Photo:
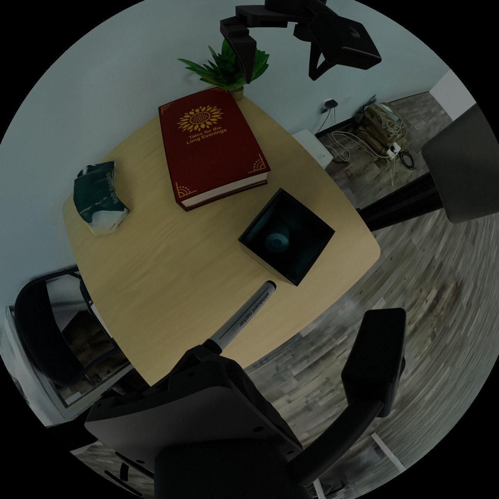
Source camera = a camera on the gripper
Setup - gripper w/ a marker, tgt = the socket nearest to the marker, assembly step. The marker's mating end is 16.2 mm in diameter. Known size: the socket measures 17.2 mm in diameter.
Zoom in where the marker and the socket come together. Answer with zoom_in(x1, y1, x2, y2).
zoom_in(190, 190, 320, 320)
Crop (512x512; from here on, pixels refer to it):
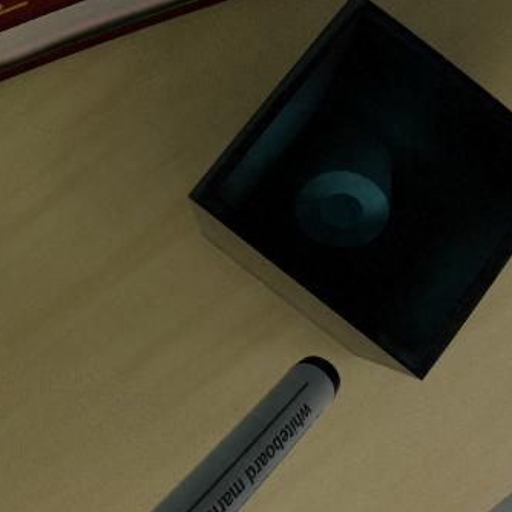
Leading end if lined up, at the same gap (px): (315, 379)
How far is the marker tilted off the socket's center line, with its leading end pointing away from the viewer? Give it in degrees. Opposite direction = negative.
+8
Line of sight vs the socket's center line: 36°
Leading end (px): (320, 374)
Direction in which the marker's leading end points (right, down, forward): [0.55, -0.39, 0.74]
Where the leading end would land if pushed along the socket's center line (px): (345, 206)
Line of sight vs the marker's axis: 45°
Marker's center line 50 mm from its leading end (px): (231, 473)
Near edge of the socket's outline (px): (344, 193)
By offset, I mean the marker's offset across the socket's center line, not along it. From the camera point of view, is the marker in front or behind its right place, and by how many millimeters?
In front, 3 mm
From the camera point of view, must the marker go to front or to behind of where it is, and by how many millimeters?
To behind, 3 mm
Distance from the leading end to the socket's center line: 0.003 m
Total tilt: 24°
